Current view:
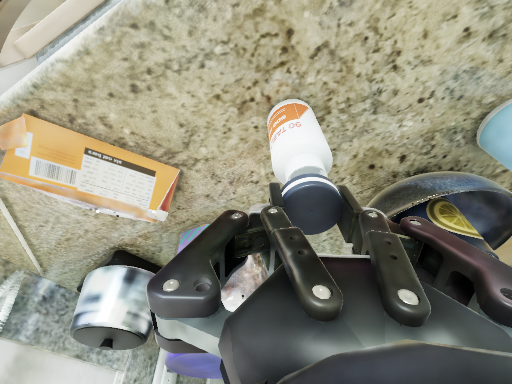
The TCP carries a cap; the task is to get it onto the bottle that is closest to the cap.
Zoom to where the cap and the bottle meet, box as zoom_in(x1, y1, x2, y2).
zoom_in(220, 120, 370, 270)
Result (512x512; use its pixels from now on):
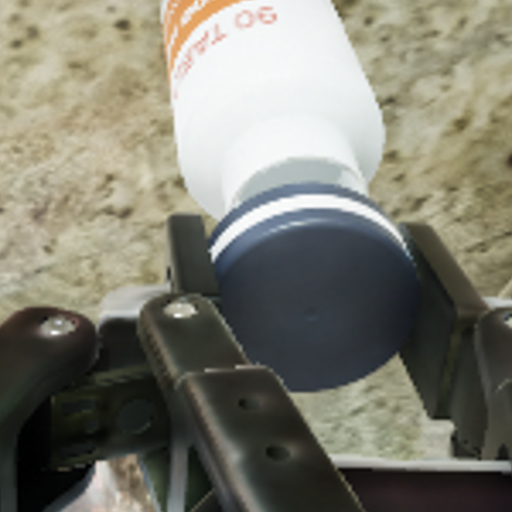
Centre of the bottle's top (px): (297, 211)
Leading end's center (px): (300, 270)
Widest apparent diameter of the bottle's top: 139 px
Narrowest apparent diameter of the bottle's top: 102 px
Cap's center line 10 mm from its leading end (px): (308, 300)
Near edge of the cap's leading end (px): (276, 185)
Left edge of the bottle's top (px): (230, 229)
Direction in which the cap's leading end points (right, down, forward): [0.03, -0.54, 0.84]
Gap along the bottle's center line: 29 mm
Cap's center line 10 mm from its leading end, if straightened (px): (309, 306)
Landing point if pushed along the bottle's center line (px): (277, 181)
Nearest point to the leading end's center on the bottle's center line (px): (322, 301)
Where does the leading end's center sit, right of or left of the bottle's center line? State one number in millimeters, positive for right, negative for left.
-3
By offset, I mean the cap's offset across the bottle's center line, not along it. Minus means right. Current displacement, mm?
3 mm
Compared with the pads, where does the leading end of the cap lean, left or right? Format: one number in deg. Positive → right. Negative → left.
0
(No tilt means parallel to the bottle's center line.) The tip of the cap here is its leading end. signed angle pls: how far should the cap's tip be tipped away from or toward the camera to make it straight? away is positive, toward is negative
-10°
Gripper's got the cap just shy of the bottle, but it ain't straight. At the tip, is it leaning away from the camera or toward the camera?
Away
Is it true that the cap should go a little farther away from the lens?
Yes
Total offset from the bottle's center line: 11 mm
